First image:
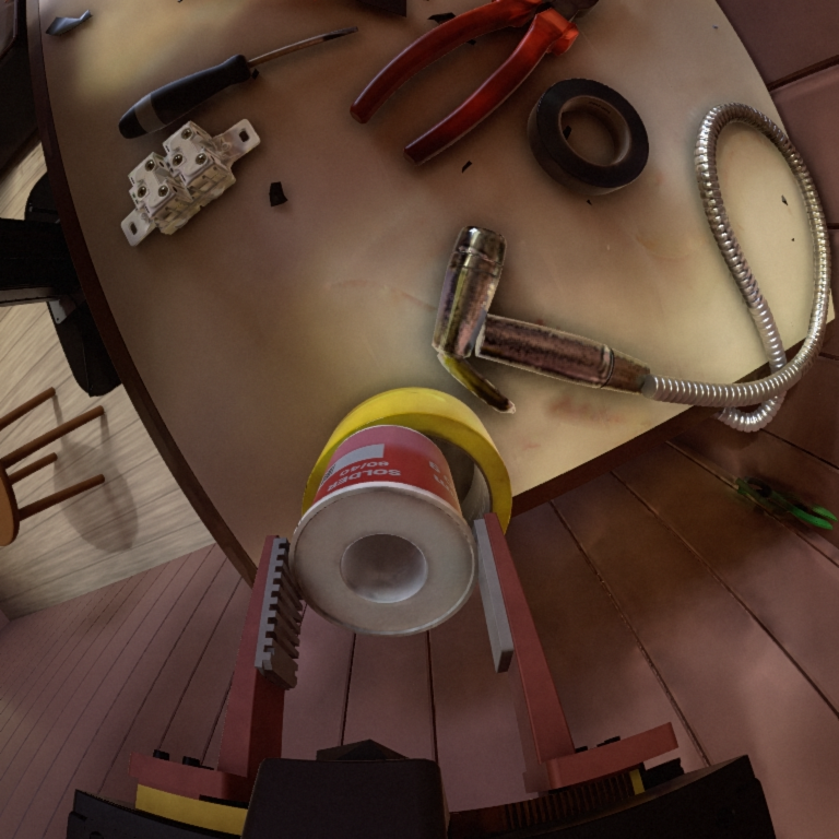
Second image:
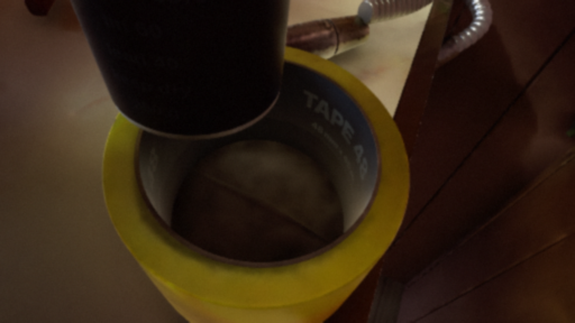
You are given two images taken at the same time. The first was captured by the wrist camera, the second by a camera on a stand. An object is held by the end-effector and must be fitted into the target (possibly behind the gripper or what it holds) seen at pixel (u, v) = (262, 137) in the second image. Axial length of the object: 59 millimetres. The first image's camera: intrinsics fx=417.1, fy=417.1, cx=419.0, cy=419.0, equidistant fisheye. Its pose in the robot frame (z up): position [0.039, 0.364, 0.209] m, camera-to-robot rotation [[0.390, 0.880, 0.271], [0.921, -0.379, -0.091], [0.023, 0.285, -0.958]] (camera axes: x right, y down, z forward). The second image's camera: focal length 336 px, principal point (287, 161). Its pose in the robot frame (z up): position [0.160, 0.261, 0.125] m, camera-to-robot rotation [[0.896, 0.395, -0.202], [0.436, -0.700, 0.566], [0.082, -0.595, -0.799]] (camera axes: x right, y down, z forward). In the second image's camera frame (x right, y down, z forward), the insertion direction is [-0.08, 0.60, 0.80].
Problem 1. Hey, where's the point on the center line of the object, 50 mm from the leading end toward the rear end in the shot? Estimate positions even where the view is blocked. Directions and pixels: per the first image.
(384, 555)
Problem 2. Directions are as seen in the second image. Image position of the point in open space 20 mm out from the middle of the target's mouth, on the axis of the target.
(264, 90)
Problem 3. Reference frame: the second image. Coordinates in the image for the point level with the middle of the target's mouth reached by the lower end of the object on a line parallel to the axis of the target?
(203, 105)
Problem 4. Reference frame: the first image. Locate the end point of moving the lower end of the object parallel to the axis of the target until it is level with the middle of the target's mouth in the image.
(389, 472)
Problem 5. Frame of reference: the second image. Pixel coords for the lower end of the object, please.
(199, 77)
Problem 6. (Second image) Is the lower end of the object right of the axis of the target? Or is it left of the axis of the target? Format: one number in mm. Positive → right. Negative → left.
-18.6
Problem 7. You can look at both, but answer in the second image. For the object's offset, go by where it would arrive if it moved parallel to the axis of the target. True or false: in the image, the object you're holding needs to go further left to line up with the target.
False
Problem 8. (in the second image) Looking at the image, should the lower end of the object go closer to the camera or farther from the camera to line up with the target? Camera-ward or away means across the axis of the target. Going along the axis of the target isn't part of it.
Closer
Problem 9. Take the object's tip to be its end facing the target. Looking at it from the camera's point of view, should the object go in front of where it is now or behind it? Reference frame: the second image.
front
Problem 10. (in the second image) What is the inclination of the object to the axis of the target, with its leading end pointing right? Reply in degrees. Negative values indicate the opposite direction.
-1
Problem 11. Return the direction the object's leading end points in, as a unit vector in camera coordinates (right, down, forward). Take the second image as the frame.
[-0.10, 0.60, 0.79]
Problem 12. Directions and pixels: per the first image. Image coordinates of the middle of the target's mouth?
(406, 519)
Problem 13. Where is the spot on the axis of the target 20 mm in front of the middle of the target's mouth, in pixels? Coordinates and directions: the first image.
(406, 543)
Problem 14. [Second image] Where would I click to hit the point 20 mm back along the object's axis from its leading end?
(190, 17)
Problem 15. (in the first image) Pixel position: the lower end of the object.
(388, 484)
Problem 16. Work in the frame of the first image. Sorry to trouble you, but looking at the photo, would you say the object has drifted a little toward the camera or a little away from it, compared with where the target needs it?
toward
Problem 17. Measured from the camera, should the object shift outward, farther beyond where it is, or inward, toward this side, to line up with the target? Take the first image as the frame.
Outward
